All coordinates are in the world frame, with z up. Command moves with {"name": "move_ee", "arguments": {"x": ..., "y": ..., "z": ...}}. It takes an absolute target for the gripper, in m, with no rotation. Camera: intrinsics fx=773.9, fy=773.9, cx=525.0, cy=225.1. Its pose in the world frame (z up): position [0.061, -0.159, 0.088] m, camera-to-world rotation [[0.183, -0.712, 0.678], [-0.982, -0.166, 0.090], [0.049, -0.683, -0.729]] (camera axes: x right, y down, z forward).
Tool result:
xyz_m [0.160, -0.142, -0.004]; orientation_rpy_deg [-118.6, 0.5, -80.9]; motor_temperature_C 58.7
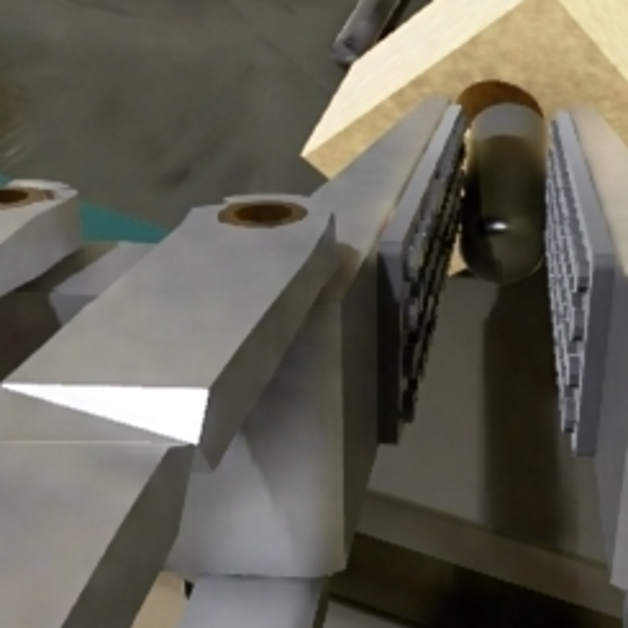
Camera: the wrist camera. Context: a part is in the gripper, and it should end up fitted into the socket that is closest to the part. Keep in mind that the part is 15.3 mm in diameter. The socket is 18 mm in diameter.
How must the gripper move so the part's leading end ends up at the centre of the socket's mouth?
{"name": "move_ee", "arguments": {"x": 0.166, "y": -0.139, "z": -0.005}}
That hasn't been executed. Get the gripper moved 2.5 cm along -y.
{"name": "move_ee", "arguments": {"x": 0.160, "y": -0.167, "z": -0.004}}
